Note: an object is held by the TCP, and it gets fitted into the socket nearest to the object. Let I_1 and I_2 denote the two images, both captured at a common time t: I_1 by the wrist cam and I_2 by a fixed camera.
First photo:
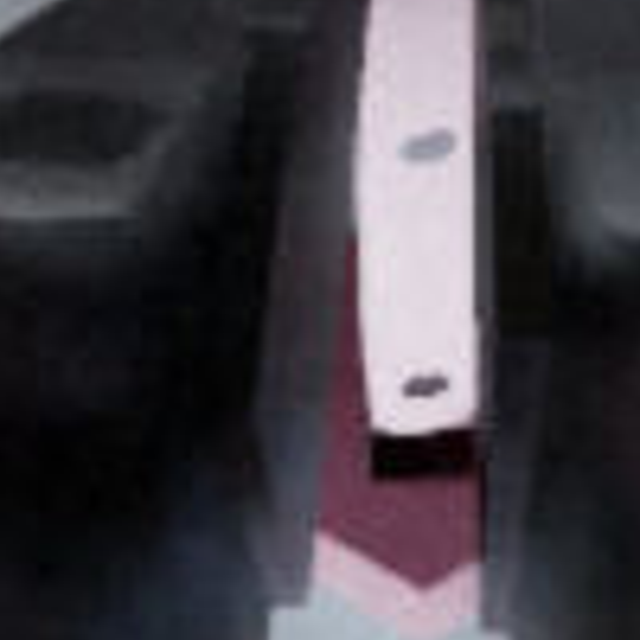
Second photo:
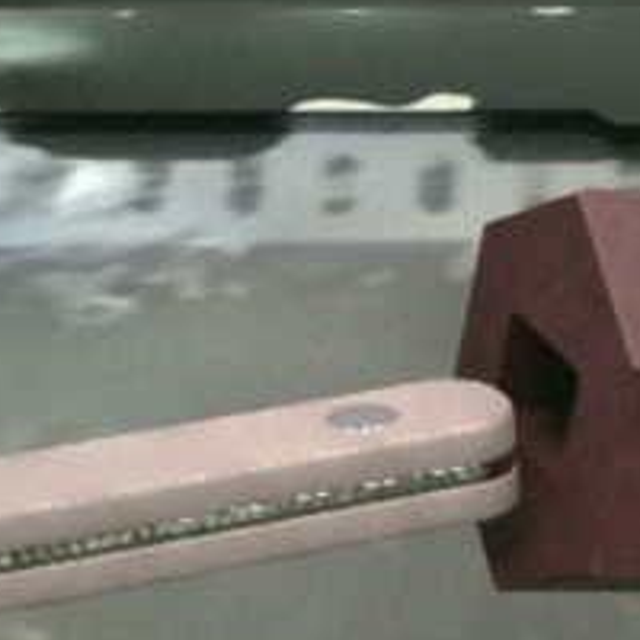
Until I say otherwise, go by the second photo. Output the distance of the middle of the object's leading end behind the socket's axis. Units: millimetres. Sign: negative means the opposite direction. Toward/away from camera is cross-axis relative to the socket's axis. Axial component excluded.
1.4
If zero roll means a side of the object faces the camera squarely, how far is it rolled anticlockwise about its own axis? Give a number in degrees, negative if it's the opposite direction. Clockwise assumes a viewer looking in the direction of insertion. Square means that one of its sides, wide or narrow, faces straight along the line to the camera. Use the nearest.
-21
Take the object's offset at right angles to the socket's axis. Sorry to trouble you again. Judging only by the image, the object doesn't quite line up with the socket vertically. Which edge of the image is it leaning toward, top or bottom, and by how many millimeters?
Bottom, 3.4 mm
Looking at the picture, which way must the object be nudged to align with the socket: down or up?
Up
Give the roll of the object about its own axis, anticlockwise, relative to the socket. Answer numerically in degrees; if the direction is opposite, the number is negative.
7
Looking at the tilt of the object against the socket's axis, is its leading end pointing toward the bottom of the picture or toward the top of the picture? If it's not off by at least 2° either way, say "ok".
up
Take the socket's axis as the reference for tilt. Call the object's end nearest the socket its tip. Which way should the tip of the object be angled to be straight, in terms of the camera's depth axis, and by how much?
Away from the camera, 6°
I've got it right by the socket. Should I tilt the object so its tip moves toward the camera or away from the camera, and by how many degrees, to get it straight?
Tip away from the camera, 6°
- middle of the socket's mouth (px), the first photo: (421, 438)
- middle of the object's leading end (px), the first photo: (419, 402)
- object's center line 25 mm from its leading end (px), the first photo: (420, 289)
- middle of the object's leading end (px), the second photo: (510, 439)
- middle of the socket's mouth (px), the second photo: (534, 394)
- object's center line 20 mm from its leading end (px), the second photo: (253, 486)
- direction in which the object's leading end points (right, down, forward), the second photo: [0.93, -0.17, 0.33]
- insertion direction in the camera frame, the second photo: [0.90, 0.01, 0.43]
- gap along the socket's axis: 1.3 mm
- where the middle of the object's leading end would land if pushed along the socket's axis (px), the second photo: (525, 440)
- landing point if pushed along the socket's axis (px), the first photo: (419, 404)
